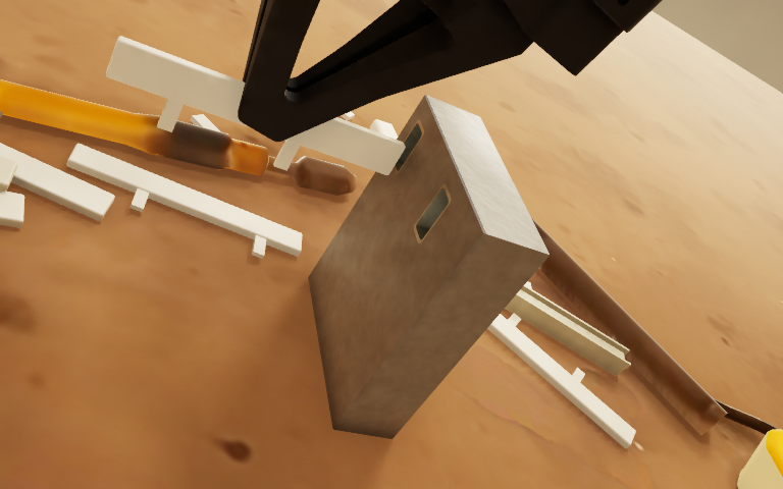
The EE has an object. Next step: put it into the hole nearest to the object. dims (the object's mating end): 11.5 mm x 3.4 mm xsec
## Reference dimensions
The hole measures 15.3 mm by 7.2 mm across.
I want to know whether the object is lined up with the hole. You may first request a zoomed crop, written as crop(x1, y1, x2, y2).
crop(300, 80, 480, 260)
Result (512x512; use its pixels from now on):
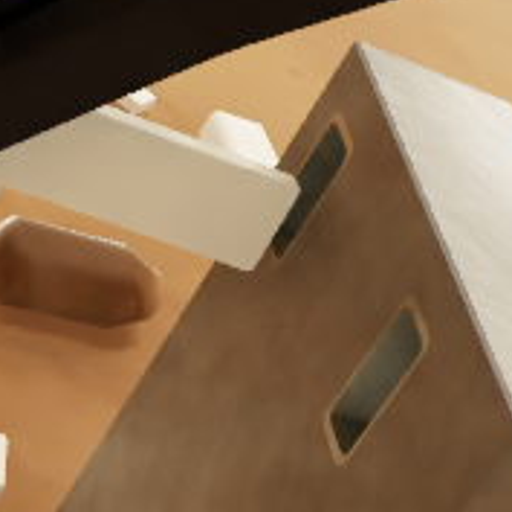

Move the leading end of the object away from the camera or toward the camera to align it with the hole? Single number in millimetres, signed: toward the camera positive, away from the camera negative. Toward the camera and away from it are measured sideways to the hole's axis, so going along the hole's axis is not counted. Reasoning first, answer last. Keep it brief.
Leading end at (274, 225), hole at (306, 190)
Gap along the axis ≈ 3.4 mm
Pushed straight in, it lands at (300, 235)
Its miss has a component of 10.2 px toward the camera
Scale that way ≈ 4.06 px/mm
Offset = 10.2 / 4.06 = 2.5 mm
Answer: -2.5

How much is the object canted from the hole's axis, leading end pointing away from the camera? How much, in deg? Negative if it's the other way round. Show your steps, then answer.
If it were straight, the object would be seen about 64° from end-on
It's seen about 66° from end-on
Its back end leans 66 - 64 = 2° away from the camera, so its leading end points toward the camera
Answer: -2
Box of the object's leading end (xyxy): [246, 174, 304, 276]
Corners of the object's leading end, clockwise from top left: (297, 174), (304, 191), (252, 276), (246, 258)
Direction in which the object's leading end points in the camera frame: [0.86, 0.26, 0.44]
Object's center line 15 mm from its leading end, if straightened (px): (154, 181)
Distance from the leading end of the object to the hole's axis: 5.3 mm
